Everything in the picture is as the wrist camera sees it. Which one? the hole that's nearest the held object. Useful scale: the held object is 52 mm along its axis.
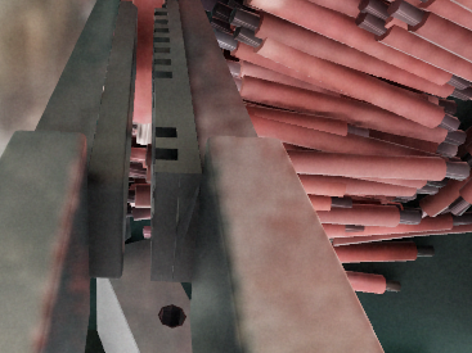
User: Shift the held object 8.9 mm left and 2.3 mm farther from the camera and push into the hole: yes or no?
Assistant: No. That move goes the wrong way. Swing the held object's back end 7° closer to the camera, pivoting on its leading end. Shift the held object 8.9 mm right and 2.3 mm farther from the camera. Then guide it straight in.
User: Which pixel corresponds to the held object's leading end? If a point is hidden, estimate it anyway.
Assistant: (143, 142)
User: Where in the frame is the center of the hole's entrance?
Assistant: (172, 316)
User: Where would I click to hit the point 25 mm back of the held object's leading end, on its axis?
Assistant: (148, 9)
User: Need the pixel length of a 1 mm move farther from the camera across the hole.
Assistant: 3.5
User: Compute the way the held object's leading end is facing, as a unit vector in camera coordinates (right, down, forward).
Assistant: [-0.01, 0.87, 0.49]
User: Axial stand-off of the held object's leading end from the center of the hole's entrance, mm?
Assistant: 53.5 mm
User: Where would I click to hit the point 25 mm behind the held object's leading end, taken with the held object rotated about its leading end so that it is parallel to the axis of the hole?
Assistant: (150, 16)
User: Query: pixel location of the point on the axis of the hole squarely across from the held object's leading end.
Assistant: (192, 139)
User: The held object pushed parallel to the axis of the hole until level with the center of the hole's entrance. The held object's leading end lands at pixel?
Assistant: (134, 320)
